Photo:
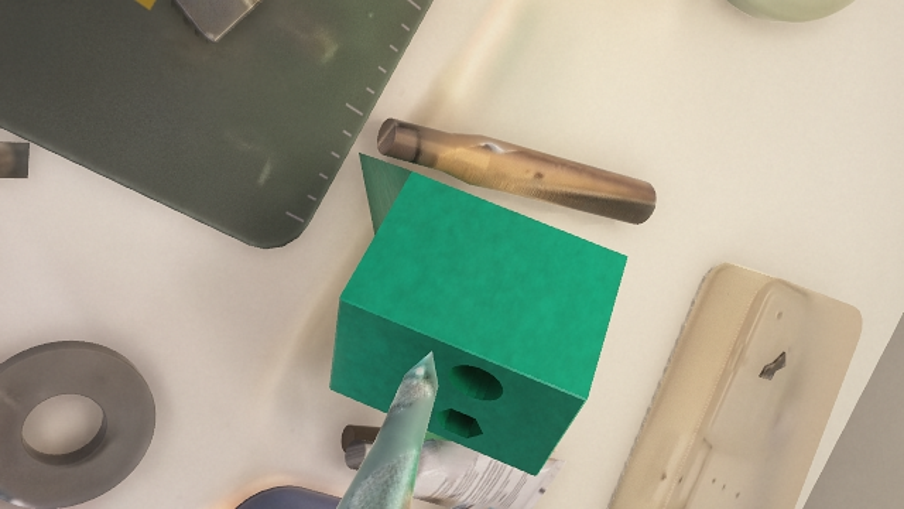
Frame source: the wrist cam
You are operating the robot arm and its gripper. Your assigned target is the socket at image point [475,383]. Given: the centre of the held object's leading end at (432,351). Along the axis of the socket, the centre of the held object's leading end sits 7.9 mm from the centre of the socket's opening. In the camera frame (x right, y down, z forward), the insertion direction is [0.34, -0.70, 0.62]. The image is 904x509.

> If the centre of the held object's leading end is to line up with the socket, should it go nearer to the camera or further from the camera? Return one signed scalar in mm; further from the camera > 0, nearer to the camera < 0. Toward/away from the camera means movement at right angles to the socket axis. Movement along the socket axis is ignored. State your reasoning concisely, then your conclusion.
Leading end at (432,351), socket at (475,383)
Gap along the axis ≈ 7.9 mm
Pushed straight in, it lands at (443,325)
Its miss has a component of 40.8 px nearer to the camera
Scale that way ≈ 2.18 px/mm
Offset = 40.8 / 2.18 = 18.7 mm
Answer: 18.7

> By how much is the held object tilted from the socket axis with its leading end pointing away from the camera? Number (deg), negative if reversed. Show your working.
If it were straight, the held object would be seen about 58° from end-on
It's seen about 54° from end-on
Its rear end leans 58 - 54 = 4° nearer to the camera, so its leading end points further from the camera
Answer: 4

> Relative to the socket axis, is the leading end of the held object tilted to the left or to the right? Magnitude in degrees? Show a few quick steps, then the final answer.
Leading end at (432,351)
30 mm back along its center line: (392,463)
If it were straight, that would be at (381,463)
The difference has a component of 10.2 px to the right
At about 4.82 px/mm, that's 10.2 / 4.82 = 2.1 mm
Its rear end leans asin(2.1 / 30) = 4° that way, so its leading end points to the left
Answer: Left, 4 deg
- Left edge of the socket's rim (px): (448,371)
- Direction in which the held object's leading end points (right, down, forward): [0.26, -0.69, 0.68]
